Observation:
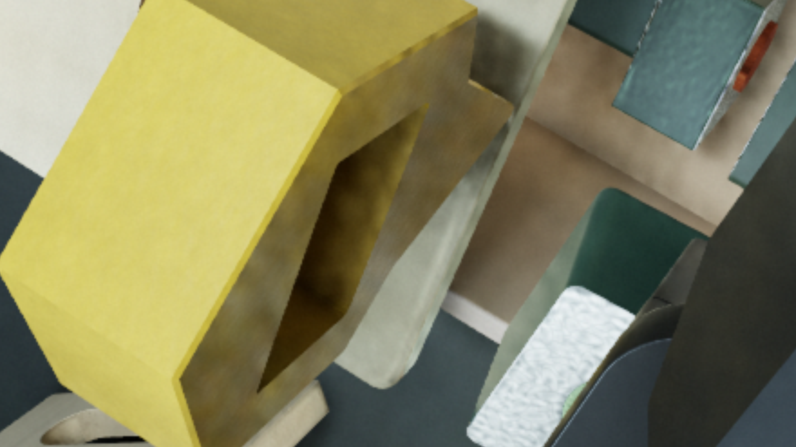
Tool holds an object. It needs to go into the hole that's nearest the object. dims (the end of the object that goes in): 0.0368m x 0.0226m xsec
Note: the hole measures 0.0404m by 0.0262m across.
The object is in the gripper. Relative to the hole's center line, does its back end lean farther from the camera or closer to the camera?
Farther
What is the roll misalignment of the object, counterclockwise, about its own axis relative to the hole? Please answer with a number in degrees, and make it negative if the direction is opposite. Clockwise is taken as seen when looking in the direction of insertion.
9
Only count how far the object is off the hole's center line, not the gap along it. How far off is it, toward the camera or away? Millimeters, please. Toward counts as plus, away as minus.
-5 mm
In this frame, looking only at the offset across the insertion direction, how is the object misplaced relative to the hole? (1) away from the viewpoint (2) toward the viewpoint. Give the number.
1
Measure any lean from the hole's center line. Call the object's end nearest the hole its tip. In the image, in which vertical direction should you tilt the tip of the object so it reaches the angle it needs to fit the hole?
Up
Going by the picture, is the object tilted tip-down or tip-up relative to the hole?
tip-down
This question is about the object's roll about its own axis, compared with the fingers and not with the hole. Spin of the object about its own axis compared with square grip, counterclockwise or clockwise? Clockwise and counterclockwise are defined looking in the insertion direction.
Counterclockwise
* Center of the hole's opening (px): (343, 247)
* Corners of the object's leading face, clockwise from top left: (602, 178), (566, 281), (461, 436), (501, 333)
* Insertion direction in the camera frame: [-0.85, -0.50, 0.16]
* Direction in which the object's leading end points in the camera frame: [-0.89, -0.46, -0.07]
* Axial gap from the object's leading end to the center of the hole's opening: 26 mm
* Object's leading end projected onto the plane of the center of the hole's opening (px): (374, 215)
